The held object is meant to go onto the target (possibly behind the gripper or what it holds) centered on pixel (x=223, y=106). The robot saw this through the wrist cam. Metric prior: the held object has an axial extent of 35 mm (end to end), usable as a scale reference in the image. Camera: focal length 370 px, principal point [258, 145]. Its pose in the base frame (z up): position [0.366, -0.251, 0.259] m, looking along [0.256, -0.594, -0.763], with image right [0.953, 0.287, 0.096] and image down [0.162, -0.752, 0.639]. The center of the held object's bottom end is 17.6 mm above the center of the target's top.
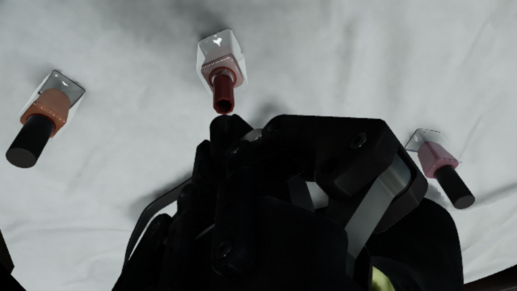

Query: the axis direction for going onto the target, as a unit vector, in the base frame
[0.00, 0.00, -1.00]
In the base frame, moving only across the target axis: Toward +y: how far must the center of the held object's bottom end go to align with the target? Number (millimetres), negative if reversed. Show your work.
Move to the right ≈ 0.2 mm, along [0.96, 0.27, 0.00]
Move further from the camera ≈ -2.7 mm, along [0.27, -0.96, 0.00]
y: 0.2 × 0.27 + -2.7 × -0.96 = 2.6 mm
=> 2.6
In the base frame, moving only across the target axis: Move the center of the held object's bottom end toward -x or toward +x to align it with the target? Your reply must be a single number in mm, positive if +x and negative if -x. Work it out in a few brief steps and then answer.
Move to the right ≈ 0.2 mm, along [0.96, 0.27, 0.00]
Move further from the camera ≈ -2.7 mm, along [0.27, -0.96, 0.00]
x: 0.2 × 0.96 + -2.7 × 0.27 = -0.5 mm
=> -0.5
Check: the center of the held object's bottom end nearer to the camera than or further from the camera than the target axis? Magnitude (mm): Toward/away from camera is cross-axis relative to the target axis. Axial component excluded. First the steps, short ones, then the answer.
Leading end at [224, 127], target at [223, 106]
Gap along the axis ≈ 17.6 mm
Pushed straight on, it lands at [223, 110]
Its miss has a component of 3.8 px further from the camera
Scale that way ≈ 1.4 px/mm
Offset = 3.8 / 1.4 = 2.7 mm
=> Further, 2.7 mm
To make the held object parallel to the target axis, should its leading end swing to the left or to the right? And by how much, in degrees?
Right, 2 degrees
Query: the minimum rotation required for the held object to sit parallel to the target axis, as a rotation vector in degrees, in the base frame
[8, 0, 0]
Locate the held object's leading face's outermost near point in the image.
[223, 114]
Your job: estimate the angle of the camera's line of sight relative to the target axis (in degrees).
34 degrees
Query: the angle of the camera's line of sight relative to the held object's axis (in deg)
29 degrees
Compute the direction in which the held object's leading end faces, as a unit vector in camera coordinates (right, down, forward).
[-0.14, -0.52, 0.84]
